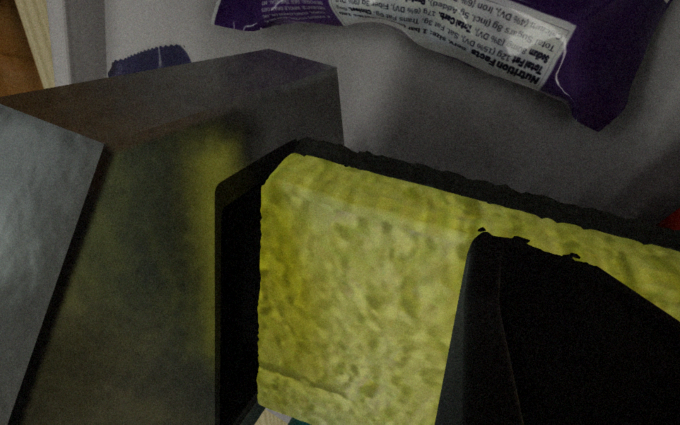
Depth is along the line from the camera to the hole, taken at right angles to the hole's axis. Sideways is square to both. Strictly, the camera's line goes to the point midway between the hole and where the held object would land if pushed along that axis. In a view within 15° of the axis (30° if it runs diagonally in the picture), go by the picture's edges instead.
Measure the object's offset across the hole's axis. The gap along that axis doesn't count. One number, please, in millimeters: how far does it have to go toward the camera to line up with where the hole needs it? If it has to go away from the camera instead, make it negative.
-10.1 mm
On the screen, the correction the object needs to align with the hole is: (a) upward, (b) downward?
(b) downward
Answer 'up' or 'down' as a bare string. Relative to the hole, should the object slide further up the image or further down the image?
down
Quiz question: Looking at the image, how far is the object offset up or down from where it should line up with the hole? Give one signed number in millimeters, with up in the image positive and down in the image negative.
+8.1 mm
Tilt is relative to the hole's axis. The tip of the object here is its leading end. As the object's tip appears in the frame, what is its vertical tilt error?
Tip tilted down
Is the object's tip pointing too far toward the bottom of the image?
Yes
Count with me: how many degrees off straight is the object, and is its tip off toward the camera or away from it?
5 degrees, toward the camera.
